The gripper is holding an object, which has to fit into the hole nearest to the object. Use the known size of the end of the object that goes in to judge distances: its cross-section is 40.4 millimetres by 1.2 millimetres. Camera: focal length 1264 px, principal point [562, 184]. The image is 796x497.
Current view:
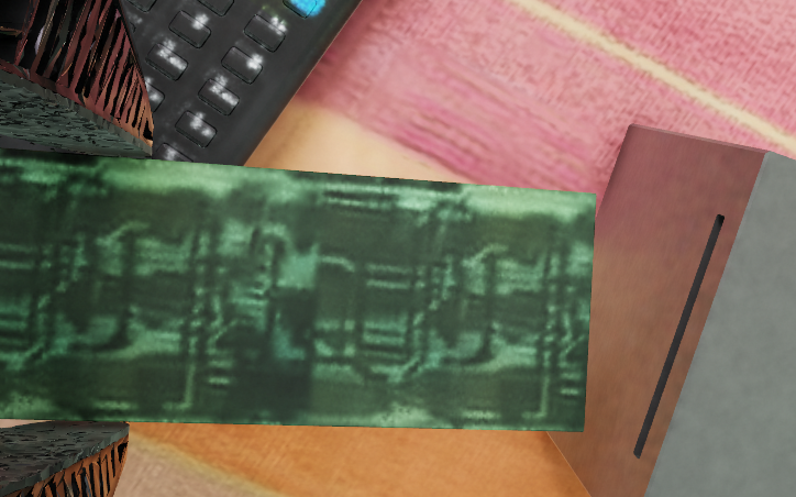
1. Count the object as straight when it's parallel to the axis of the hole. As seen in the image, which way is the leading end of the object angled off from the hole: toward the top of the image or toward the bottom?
top
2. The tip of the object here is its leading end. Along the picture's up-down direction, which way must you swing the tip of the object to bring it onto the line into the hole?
Downward
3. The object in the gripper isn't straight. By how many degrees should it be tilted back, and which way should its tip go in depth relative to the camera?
1.8°, tip toward the camera
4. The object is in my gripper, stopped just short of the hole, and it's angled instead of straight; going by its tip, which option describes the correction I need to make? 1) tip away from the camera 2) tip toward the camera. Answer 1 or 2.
2
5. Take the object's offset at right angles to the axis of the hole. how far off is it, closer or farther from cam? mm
farther, 6 mm
